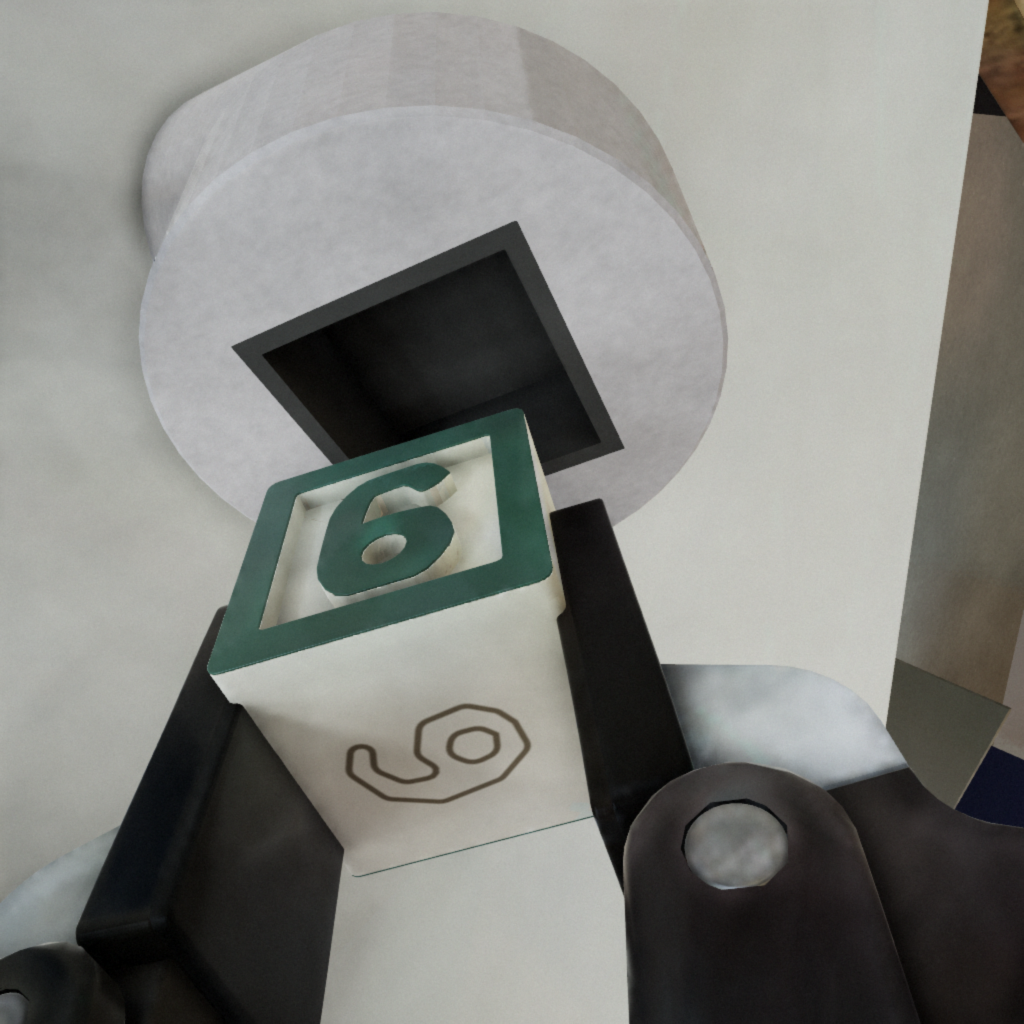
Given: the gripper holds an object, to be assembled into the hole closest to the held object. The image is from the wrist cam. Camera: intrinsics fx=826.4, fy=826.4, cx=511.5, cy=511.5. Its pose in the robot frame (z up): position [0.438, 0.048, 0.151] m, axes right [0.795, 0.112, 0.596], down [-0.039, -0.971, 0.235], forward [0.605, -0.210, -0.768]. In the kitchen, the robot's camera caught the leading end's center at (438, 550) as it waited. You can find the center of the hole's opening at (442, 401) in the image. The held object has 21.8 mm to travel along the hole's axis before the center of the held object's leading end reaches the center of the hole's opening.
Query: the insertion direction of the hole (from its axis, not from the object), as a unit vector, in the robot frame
[0.38, 0.58, -0.72]

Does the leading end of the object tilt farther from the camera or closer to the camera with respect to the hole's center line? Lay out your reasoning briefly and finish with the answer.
If it were straight, the object would be seen about 51° from end-on
It's seen about 36° from end-on
Its tail end leans 51 - 36 = 15° closer to the camera, so its leading end points farther from the camera
Final answer: farther

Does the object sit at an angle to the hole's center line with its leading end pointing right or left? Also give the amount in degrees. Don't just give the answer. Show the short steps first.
Leading end at (438, 550)
30 mm back along its center line: (439, 747)
If it were straight, that would be at (438, 795)
The difference has a component of 1.9 px right
At about 10.92 px/mm, that's 1.9 / 10.92 = 0.2 mm
Its tail end leans asin(0.2 / 30) = 0° that way
Final answer: 0°

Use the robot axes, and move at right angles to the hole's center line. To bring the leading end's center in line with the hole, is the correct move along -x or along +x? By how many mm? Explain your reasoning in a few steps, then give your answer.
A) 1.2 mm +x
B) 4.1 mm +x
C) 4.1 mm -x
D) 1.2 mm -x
Move right ≈ 0.6 mm, along [0.84, 0.10, 0.53]
Move farther from the camera ≈ -4.5 mm, along [0.37, -0.81, -0.45]
x: 0.6 × 0.84 + -4.5 × 0.37 = -1.2 mm
Final answer: D

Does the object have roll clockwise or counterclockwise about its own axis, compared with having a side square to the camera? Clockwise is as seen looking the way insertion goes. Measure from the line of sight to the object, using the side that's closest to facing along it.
counterclockwise

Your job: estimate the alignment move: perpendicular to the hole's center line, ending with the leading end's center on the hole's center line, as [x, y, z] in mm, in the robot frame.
[-1.2, 3.7, 2.3]

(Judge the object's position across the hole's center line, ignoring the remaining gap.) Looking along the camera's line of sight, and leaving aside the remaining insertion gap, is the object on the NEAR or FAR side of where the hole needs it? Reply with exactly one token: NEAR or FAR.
FAR

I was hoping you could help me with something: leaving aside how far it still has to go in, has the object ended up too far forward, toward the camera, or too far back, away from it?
back

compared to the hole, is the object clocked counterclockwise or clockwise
clockwise

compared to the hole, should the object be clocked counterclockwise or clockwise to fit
counterclockwise

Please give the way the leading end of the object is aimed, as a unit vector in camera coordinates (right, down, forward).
[-0.08, -0.55, 0.83]

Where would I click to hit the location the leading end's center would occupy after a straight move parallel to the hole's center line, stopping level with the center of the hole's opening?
(438, 426)

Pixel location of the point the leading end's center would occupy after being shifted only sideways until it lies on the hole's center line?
(443, 525)
